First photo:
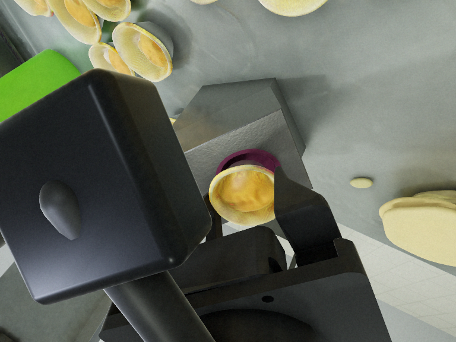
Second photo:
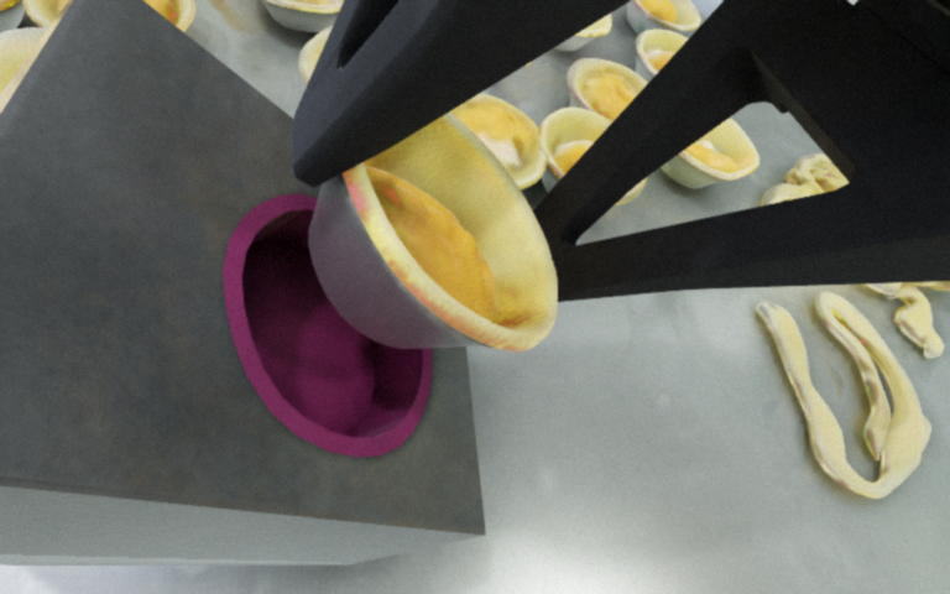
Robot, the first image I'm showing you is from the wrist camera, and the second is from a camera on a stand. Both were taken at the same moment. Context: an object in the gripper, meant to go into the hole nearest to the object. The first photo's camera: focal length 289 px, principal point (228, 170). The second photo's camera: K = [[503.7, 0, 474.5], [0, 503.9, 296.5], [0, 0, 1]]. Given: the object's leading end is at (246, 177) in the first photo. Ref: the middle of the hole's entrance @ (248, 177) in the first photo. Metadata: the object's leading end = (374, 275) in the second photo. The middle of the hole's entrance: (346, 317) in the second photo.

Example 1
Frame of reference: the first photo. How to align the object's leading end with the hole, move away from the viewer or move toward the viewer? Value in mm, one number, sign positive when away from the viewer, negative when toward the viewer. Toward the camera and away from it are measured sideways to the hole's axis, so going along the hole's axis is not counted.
6.4
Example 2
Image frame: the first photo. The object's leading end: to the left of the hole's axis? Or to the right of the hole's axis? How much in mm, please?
1.3 mm left
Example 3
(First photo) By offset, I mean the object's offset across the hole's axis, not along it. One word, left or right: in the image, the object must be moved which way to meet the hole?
right
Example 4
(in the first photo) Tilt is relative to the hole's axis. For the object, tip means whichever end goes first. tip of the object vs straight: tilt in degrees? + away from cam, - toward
+3°
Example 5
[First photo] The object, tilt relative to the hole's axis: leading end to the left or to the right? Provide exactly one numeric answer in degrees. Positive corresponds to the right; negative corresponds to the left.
6
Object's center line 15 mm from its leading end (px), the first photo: (247, 190)
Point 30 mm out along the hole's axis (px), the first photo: (254, 205)
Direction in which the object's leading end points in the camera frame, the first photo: [0.04, -0.57, 0.82]
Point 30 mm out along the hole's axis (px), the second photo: (476, 251)
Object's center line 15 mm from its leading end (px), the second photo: (429, 233)
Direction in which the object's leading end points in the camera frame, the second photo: [-0.75, 0.48, 0.46]
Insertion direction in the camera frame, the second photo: [-0.82, 0.38, 0.43]
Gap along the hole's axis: 6.8 mm
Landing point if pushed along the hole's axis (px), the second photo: (349, 289)
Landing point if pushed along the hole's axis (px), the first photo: (245, 171)
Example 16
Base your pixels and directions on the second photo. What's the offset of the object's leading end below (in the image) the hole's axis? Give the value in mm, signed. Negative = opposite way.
-4.6
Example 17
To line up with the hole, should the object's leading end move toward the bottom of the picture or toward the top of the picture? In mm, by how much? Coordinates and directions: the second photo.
4.6 mm down
